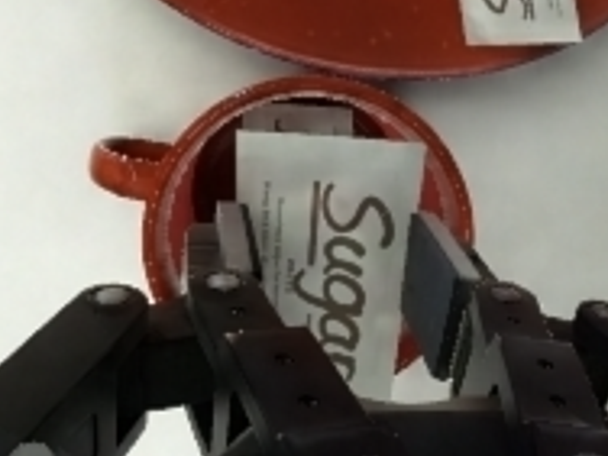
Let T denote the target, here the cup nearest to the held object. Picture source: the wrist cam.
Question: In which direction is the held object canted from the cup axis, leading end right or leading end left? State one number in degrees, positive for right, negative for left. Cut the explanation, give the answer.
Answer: -2.5
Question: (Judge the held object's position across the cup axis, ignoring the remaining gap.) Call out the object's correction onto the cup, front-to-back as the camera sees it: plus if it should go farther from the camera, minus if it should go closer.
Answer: +1.8 mm
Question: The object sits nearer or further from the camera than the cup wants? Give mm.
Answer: Nearer, 1.8 mm.
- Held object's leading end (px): [317, 279]
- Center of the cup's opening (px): [309, 248]
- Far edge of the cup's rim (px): [333, 389]
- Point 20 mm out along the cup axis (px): [313, 270]
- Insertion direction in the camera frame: [0.15, -0.31, 0.94]
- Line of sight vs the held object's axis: 17.0 degrees
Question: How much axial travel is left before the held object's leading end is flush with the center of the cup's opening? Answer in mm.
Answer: Can't tell exactly from this far: about 16 to 37 mm. A closer look would settle it.
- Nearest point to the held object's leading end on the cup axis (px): [316, 287]
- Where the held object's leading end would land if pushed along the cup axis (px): [311, 241]
